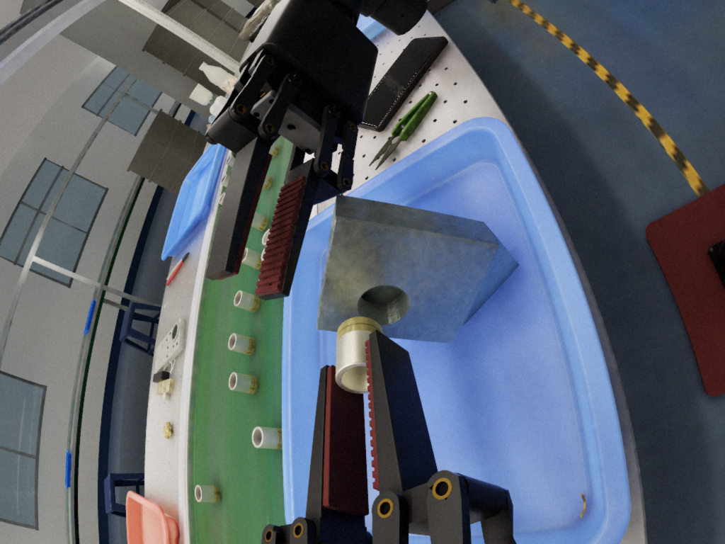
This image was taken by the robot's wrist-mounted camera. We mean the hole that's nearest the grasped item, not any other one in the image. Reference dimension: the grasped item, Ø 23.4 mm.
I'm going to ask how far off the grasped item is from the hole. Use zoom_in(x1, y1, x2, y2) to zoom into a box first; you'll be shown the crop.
zoom_in(280, 240, 440, 400)
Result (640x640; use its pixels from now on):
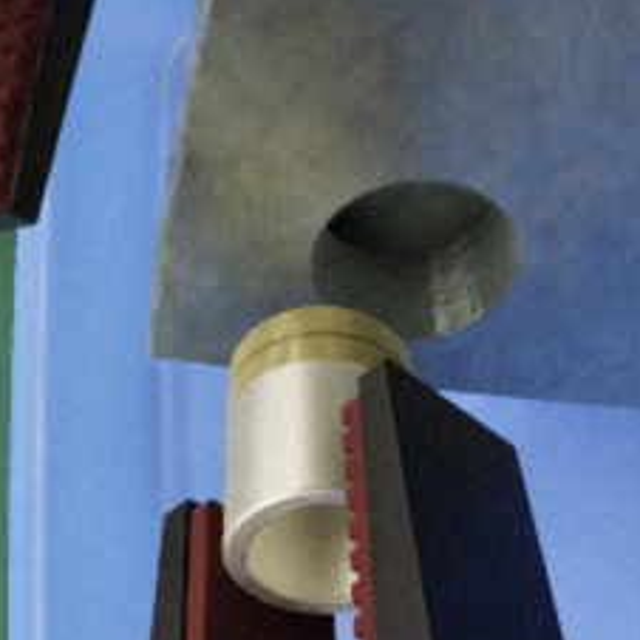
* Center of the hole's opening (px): (415, 263)
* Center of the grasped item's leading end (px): (320, 373)
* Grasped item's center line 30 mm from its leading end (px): (326, 556)
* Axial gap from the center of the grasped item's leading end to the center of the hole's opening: 13.3 mm
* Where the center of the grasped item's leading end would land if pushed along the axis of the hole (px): (317, 303)
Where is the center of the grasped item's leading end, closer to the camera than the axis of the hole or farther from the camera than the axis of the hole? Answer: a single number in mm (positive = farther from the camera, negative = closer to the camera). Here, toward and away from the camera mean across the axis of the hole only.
5.4
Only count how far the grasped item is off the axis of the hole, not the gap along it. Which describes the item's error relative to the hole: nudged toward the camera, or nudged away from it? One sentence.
It's nudged away from the camera.
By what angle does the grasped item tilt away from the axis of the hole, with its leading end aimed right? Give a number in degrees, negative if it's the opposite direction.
0.9
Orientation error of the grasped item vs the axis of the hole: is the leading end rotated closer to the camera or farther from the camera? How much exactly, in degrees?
Farther, 1.0 degrees
